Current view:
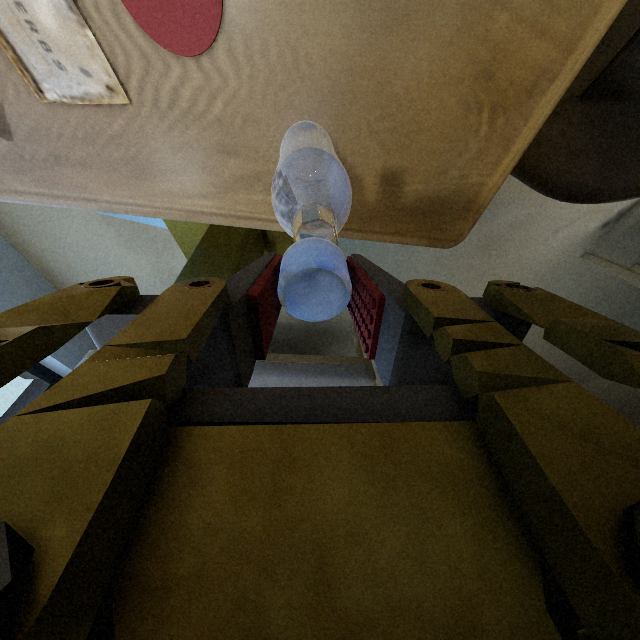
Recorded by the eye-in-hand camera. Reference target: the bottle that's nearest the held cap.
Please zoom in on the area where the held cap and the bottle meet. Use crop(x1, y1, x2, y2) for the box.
crop(250, 180, 400, 330)
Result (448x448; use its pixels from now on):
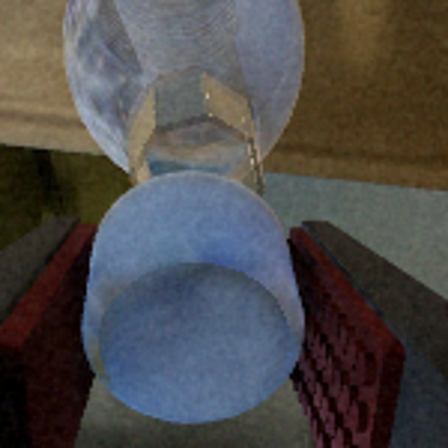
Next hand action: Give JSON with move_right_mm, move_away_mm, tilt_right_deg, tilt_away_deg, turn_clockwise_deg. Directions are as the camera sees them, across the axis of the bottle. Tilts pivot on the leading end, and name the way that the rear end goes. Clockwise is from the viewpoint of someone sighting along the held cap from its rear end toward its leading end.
{"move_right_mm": 2.5, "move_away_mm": 0.3, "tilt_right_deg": 0, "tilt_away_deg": 6, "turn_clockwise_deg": 0}
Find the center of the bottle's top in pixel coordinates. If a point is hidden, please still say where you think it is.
[198, 183]
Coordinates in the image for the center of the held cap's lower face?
[190, 265]
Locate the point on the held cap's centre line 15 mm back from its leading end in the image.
[193, 317]
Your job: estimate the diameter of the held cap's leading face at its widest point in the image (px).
195
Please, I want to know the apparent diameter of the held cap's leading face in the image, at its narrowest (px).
175
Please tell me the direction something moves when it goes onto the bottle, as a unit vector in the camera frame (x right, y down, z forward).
[-0.06, -0.75, 0.66]
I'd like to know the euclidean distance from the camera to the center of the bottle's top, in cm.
12.9 cm
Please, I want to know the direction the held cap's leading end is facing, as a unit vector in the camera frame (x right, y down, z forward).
[-0.04, -0.68, 0.73]
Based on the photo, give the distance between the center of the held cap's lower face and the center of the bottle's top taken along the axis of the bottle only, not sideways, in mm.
26.7
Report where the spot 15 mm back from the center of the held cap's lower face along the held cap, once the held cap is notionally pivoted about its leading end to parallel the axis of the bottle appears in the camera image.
[194, 325]
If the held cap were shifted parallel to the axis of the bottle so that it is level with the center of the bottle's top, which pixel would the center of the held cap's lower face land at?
[185, 183]
